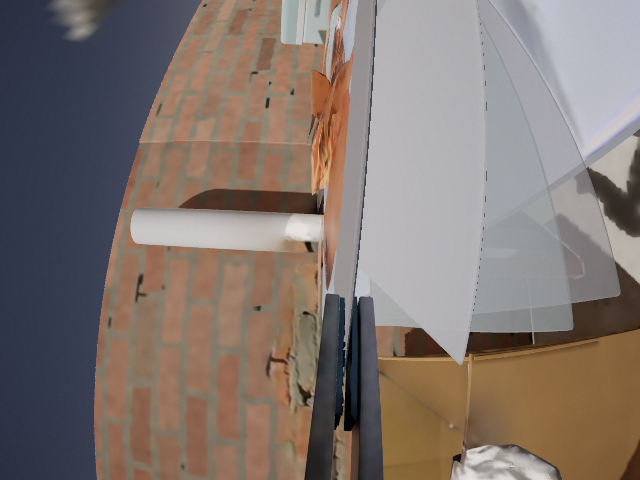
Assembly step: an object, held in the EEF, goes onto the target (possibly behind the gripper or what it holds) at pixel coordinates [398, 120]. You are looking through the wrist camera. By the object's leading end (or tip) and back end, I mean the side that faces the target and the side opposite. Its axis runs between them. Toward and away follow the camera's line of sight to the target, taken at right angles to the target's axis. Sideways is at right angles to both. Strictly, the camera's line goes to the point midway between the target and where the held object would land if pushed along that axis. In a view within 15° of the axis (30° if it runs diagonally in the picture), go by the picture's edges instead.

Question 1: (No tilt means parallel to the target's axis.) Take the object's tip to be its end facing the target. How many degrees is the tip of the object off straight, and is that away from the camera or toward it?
6.0°, toward the camera
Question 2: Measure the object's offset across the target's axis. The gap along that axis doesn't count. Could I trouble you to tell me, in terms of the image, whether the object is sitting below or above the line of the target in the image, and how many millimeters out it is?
Below, 3 mm
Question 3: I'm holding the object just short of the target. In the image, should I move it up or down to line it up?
up
